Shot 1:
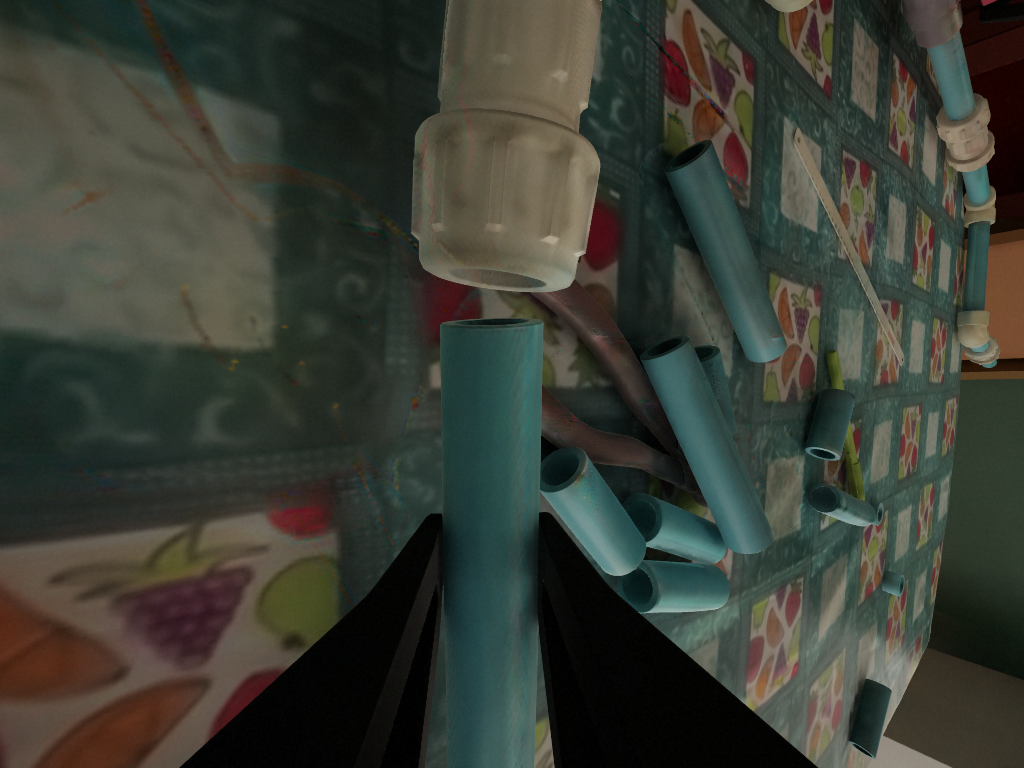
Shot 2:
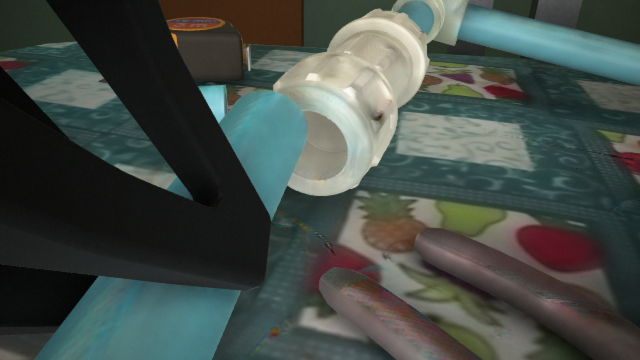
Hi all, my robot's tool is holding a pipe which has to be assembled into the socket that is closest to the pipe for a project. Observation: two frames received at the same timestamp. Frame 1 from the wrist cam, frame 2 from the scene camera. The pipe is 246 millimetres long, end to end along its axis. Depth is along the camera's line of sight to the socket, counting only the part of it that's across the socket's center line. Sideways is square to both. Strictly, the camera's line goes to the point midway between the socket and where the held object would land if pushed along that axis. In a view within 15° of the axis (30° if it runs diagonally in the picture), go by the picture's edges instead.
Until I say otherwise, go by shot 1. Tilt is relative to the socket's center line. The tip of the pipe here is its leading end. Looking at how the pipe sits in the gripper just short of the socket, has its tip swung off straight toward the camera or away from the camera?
Its tip has swung 7° toward the camera.

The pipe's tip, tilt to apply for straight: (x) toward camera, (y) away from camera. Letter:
y

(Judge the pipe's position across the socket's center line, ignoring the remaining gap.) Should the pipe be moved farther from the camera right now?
Yes

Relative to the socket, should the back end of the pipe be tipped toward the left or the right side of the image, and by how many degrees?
Toward the left side, 6 degrees

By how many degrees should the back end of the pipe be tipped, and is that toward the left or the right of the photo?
6°, toward the left.

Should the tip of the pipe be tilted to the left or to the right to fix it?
The tip should be tilted to the right.
